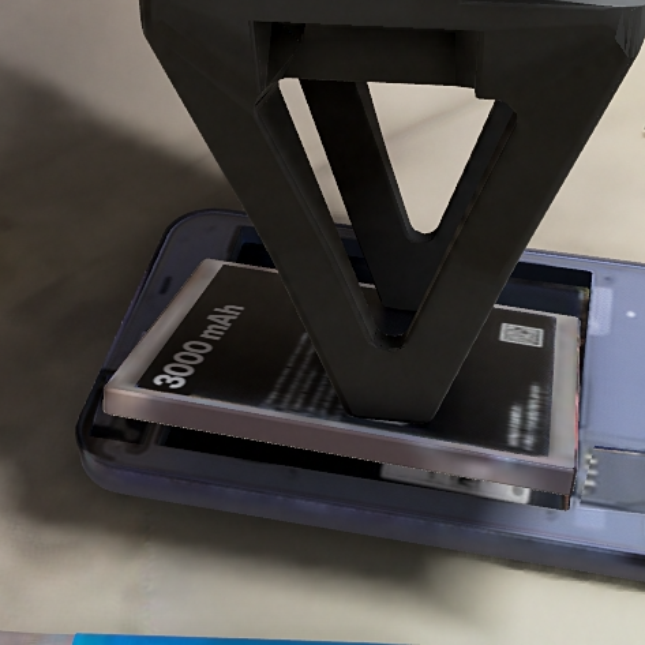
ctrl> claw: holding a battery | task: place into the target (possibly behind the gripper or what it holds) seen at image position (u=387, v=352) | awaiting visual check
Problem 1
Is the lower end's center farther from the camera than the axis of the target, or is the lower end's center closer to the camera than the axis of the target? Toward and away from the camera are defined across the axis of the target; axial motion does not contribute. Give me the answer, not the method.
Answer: Closer
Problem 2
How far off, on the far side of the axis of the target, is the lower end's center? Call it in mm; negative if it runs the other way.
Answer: -20
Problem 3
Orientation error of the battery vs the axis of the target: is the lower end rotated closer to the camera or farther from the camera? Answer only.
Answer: Closer
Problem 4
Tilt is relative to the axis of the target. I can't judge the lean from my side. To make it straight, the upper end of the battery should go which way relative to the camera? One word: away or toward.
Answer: toward
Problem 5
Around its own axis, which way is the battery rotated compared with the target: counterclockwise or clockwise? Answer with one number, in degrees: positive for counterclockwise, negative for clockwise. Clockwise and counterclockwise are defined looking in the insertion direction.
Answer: 1
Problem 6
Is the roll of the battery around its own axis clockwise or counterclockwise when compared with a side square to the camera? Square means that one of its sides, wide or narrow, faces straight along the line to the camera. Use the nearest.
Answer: Clockwise
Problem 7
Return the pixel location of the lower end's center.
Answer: (361, 373)
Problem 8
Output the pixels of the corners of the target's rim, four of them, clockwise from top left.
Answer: (241, 224), (594, 270), (571, 513), (153, 445)
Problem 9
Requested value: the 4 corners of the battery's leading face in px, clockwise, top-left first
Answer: (202, 278), (576, 338), (572, 498), (101, 414)
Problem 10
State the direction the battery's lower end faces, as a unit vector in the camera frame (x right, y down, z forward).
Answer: [-0.09, 0.91, 0.41]
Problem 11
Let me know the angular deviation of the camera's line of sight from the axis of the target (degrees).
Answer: 43
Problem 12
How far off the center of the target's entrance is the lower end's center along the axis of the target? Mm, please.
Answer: 15 mm
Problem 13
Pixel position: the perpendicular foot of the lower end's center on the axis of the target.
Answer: (389, 299)
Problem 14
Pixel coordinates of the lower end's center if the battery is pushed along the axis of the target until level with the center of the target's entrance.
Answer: (361, 425)
